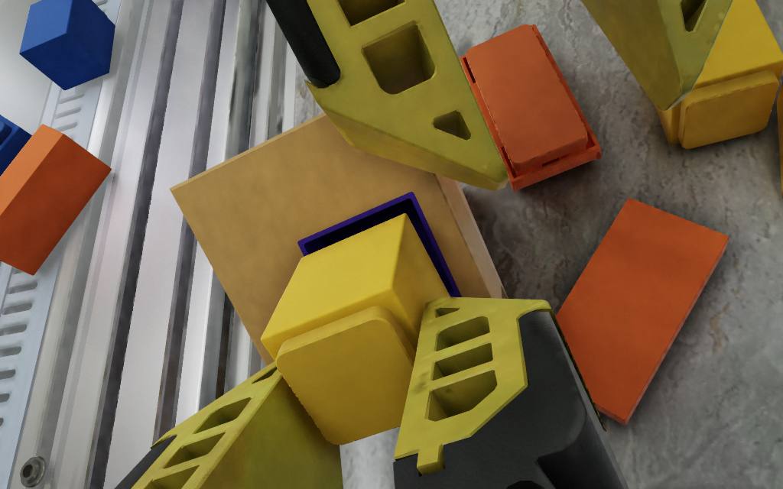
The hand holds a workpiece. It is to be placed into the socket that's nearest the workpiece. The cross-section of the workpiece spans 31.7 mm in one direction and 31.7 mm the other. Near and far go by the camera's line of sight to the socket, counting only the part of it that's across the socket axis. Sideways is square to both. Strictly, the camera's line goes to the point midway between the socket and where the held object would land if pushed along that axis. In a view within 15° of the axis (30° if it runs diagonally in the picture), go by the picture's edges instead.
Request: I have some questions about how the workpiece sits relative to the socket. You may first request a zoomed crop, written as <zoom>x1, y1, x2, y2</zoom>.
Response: <zoom>230, 120, 500, 390</zoom>
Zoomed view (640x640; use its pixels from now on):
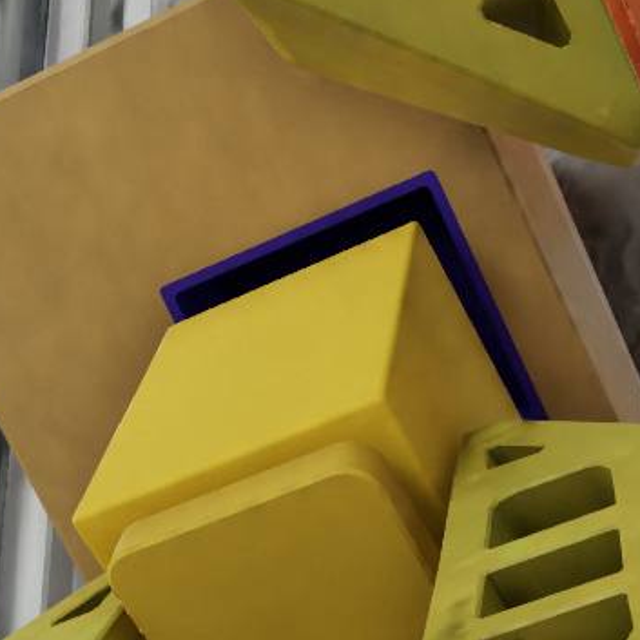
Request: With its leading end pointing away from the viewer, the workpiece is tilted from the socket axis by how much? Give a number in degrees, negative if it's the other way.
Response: -7
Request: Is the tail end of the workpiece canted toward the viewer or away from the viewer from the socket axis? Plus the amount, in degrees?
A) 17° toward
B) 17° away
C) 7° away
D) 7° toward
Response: C
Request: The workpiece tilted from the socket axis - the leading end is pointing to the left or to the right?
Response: Left
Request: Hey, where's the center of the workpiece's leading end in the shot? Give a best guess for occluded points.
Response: [354, 390]
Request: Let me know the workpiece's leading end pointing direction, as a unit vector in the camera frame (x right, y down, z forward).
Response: [0.10, -0.43, 0.90]
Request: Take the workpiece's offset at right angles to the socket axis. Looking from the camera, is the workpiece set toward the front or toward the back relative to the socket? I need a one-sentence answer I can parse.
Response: It is set toward the back.
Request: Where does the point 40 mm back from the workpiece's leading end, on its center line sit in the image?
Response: [303, 608]
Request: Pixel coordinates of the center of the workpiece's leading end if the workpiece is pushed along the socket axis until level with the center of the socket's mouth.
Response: [358, 381]
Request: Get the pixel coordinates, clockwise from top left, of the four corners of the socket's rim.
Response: [173, 294], [427, 184], [546, 440], [295, 535]
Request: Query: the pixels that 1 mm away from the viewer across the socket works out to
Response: 8.1
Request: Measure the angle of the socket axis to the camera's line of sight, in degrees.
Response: 21°
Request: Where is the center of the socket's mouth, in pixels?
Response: [358, 367]
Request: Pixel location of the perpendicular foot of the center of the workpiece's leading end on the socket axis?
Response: [354, 376]
